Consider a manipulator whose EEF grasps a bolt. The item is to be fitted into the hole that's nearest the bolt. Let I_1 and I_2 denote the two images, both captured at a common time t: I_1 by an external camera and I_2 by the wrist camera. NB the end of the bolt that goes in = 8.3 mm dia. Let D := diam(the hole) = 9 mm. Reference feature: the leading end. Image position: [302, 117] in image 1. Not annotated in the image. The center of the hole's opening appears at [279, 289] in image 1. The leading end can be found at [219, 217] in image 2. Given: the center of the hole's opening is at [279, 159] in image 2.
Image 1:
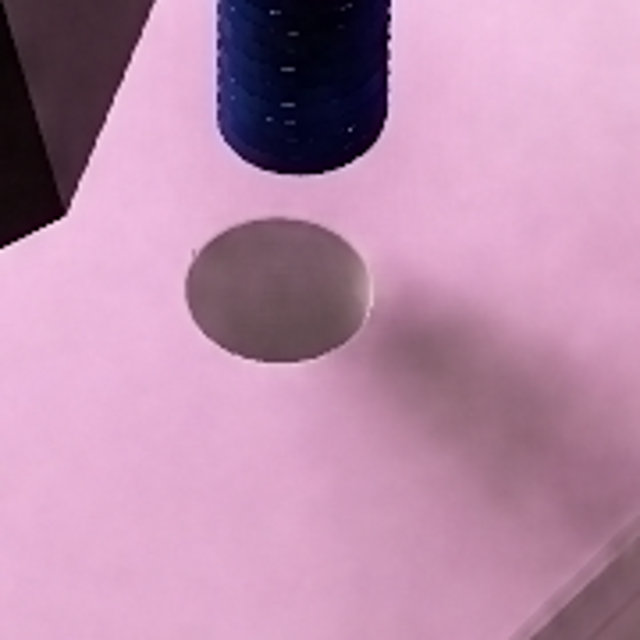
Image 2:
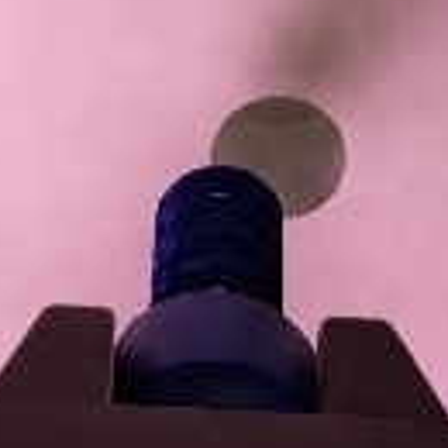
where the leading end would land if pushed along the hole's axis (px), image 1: [300, 230]
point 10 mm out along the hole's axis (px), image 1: [281, 157]
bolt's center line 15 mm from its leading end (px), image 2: [213, 334]
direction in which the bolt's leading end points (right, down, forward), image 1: [0.00, 0.61, 0.79]
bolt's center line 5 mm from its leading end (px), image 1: [304, 49]
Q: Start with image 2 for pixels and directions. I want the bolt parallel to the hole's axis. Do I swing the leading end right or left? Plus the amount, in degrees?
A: 1° left
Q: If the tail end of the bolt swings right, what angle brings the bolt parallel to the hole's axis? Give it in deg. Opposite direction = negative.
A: 1
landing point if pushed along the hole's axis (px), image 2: [221, 157]
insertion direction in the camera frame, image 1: [0.00, 0.60, 0.80]
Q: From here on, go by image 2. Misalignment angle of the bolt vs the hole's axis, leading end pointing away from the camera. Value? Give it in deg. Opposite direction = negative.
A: 0
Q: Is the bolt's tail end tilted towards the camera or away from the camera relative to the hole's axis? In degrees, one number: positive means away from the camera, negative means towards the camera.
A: 0
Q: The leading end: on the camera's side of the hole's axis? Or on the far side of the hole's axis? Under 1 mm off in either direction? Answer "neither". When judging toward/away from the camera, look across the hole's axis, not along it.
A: neither
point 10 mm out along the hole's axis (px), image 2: [279, 229]
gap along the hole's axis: 8.5 mm
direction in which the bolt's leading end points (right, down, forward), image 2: [0.02, -0.38, 0.93]
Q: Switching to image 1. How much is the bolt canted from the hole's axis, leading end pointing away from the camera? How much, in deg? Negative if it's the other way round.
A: -1
